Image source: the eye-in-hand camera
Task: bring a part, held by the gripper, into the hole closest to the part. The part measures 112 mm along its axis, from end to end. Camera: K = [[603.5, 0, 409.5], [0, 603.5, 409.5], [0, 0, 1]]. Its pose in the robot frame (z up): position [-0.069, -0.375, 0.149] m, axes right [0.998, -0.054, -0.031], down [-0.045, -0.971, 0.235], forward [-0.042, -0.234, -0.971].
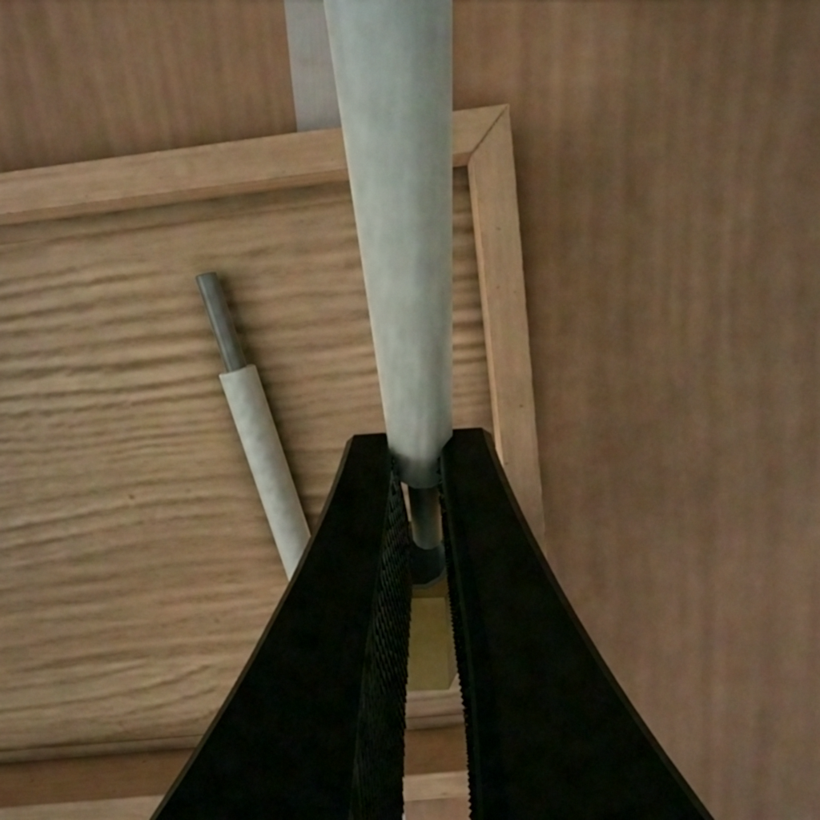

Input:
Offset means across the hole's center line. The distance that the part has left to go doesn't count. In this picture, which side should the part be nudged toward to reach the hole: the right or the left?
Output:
It should be nudged toward the left.
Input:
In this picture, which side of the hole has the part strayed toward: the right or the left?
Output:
It has strayed toward the right.
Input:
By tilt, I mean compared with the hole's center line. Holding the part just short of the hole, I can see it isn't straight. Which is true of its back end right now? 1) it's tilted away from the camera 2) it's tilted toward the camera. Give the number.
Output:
2
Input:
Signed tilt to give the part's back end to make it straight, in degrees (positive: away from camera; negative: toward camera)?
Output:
+6°
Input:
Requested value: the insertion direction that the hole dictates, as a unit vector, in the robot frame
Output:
[0.00, -0.84, -0.54]
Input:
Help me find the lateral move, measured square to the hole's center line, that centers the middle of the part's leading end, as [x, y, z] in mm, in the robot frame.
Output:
[-2.0, -0.1, 0.2]
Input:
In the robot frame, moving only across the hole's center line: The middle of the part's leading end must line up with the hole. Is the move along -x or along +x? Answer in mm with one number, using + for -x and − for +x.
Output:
2
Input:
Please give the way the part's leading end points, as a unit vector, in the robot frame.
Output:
[-0.01, -0.78, -0.62]
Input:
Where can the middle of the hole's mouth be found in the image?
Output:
(417, 557)
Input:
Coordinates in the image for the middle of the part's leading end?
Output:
(427, 536)
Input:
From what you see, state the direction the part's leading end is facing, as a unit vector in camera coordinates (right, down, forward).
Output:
[0.06, 0.61, 0.79]
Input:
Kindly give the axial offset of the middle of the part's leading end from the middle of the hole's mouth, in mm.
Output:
6
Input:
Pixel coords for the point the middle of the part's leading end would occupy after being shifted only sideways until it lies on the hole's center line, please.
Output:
(415, 538)
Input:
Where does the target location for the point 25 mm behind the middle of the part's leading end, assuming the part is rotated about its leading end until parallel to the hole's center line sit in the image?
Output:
(419, 435)
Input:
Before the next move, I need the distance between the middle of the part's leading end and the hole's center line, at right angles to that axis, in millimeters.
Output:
2
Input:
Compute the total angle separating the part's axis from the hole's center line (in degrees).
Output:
6
